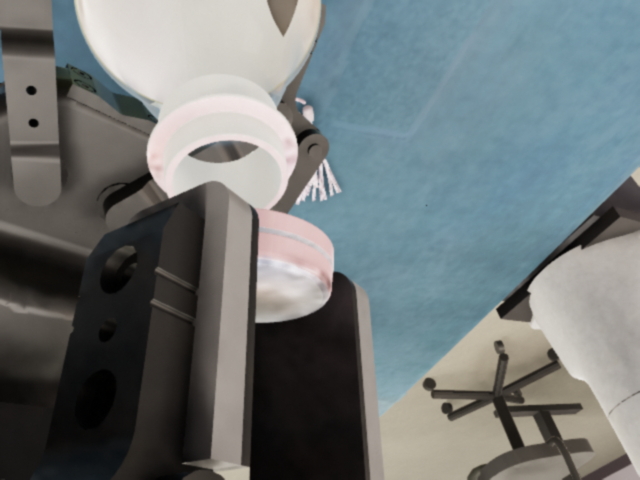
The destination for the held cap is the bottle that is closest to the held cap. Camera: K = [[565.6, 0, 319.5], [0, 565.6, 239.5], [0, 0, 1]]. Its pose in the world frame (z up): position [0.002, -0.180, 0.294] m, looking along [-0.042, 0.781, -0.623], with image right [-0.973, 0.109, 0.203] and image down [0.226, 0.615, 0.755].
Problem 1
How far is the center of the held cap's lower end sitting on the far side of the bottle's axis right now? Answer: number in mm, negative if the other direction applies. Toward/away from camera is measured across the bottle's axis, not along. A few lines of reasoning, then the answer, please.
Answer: Leading end at (252, 250), bottle at (228, 183)
Gap along the axis ≈ 21.3 mm
Pushed straight on, it lands at (238, 167)
Its miss has a component of 14.1 px nearer to the camera
Scale that way ≈ 3.68 px/mm
Offset = 14.1 / 3.68 = 3.8 mm
Answer: -3.8
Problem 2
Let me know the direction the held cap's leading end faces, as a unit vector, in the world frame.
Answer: [-0.23, -0.16, -0.96]
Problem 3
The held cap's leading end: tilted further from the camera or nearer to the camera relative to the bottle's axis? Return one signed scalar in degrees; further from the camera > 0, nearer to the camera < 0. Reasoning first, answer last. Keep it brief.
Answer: If it were straight, the held cap would be seen about 51° from end-on
It's seen about 62° from end-on
Its tail end leans 62 - 51 = 11° further from the camera, so its leading end points nearer to the camera
Answer: -11
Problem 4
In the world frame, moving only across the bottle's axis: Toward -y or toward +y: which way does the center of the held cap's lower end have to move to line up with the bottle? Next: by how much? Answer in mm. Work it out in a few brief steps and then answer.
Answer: Move to the right ≈ -2.5 mm, along [-0.99, 0.12, 0.00]
Move further from the camera ≈ 3.8 mm, along [0.12, 0.99, 0.00]
y: -2.5 × 0.12 + 3.8 × 0.99 = 3.5 mm
Answer: 3.5 mm +y
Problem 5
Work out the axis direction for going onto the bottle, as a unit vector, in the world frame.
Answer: [0.00, 0.00, -1.00]
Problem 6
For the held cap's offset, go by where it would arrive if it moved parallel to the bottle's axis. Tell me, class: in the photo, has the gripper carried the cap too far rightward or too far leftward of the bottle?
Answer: It has carried it too far rightward.
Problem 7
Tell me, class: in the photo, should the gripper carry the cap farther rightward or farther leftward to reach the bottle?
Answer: It should carry it farther leftward.
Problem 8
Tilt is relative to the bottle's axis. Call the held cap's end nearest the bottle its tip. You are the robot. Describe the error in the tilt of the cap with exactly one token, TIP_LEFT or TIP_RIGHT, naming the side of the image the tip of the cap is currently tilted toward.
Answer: TIP_RIGHT
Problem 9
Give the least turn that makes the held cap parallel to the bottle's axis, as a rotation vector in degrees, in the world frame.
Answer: [9, -14, 0]
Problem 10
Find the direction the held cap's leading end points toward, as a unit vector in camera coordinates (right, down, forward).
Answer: [0.02, -0.87, 0.49]
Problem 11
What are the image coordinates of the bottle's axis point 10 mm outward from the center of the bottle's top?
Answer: (233, 219)
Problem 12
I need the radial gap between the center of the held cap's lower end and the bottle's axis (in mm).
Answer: 4.6
